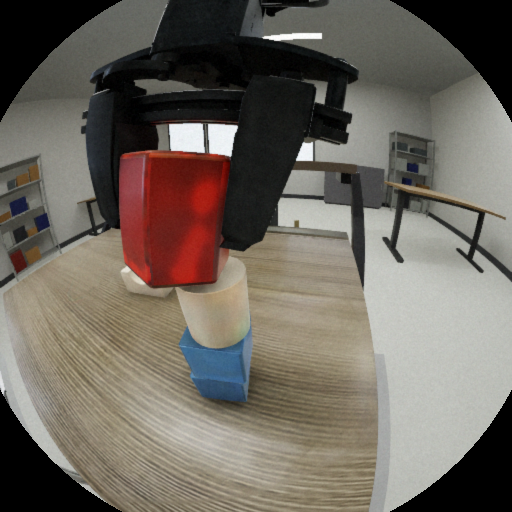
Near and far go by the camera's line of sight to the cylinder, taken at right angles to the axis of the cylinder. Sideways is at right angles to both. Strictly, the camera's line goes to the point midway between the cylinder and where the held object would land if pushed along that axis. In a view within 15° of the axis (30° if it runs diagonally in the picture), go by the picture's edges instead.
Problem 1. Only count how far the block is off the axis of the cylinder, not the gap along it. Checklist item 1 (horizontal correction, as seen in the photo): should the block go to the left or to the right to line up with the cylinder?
Right

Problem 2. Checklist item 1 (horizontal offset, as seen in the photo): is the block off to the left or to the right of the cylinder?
Left

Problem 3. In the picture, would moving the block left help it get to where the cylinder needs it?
No

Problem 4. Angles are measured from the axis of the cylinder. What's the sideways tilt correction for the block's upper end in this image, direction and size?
Left, 11°

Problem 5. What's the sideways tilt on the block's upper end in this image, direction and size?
Right, 11°

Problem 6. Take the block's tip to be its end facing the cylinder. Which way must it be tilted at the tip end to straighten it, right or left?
right
